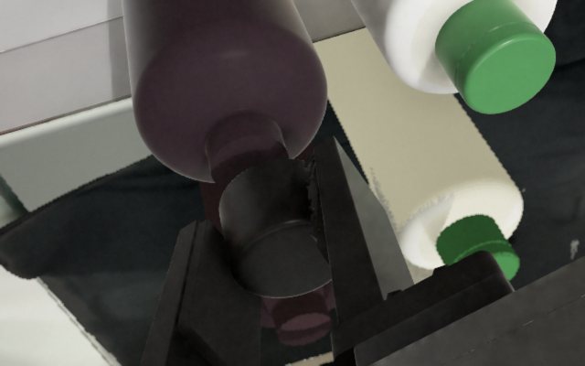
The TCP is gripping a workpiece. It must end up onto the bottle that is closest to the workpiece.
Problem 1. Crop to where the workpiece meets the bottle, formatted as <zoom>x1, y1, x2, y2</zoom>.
<zoom>90, 30, 400, 340</zoom>
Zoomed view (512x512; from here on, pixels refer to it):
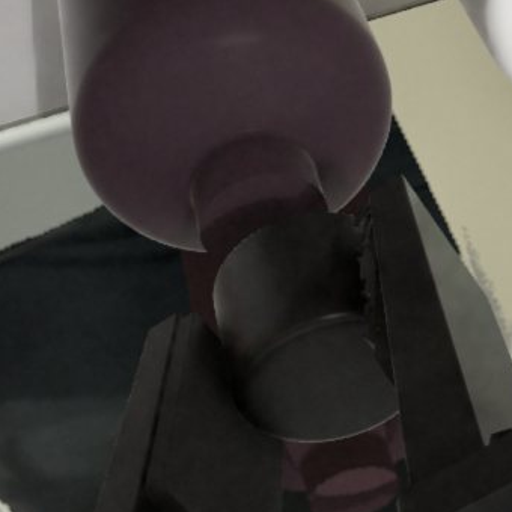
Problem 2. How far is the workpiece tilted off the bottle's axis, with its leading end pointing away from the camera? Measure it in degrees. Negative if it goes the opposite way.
2
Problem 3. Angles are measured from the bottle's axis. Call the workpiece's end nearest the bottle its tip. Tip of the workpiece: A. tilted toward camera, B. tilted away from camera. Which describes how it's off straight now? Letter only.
B
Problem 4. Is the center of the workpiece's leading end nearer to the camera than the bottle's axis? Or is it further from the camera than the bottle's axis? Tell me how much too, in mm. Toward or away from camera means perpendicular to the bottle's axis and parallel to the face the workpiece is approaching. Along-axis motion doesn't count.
6 mm nearer
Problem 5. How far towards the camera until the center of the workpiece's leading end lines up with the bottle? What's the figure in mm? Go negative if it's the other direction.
-6
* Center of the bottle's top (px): (264, 224)
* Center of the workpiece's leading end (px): (307, 283)
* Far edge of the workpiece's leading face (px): (323, 342)
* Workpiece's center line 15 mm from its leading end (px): (325, 346)
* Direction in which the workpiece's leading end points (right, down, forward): [-0.22, -0.68, 0.70]
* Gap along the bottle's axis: 23 mm
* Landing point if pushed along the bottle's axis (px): (281, 196)
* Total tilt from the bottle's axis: 2°
